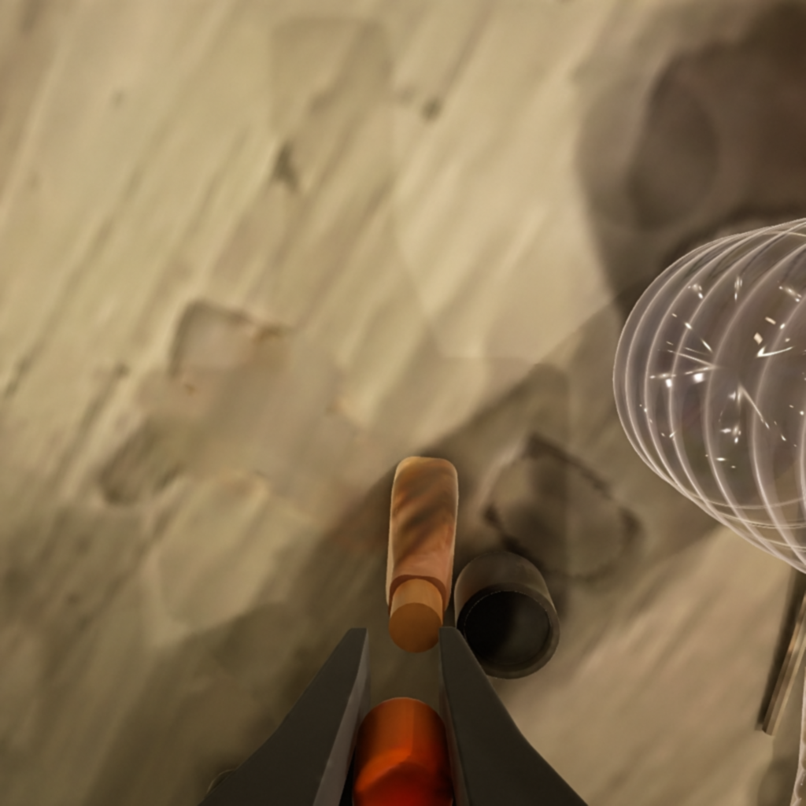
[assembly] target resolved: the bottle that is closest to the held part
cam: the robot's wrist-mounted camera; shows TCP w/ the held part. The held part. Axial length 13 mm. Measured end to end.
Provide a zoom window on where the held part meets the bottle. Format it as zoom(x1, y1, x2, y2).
zoom(210, 456, 560, 806)
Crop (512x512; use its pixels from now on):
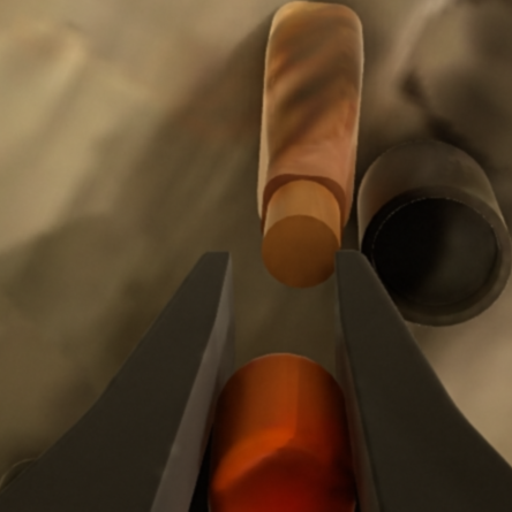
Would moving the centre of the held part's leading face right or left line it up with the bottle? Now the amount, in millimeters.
0.6 mm right
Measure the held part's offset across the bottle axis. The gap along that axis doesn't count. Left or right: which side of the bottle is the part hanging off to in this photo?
left
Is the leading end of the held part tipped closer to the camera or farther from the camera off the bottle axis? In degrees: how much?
7.1° farther
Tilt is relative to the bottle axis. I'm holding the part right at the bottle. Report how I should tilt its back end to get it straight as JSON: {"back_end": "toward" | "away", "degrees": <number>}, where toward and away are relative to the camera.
{"back_end": "away", "degrees": 7.1}
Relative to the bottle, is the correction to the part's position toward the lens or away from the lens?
Toward the lens
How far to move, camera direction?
4.2 mm toward the camera.
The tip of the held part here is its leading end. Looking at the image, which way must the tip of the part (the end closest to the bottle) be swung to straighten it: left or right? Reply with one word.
right
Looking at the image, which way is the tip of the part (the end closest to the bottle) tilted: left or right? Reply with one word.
left
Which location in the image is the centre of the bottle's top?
[300, 251]
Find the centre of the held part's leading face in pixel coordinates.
[281, 413]
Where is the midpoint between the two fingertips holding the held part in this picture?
[284, 293]
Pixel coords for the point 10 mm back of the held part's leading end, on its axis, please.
[281, 481]
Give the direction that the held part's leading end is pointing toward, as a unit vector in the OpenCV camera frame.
[0.00, -0.04, 1.00]
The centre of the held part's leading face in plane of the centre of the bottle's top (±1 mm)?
no
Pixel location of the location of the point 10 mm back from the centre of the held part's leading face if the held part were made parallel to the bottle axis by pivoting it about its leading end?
[274, 494]
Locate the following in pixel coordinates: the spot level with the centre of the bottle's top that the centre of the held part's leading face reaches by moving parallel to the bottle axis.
[292, 284]
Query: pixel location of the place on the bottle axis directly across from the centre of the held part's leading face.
[291, 373]
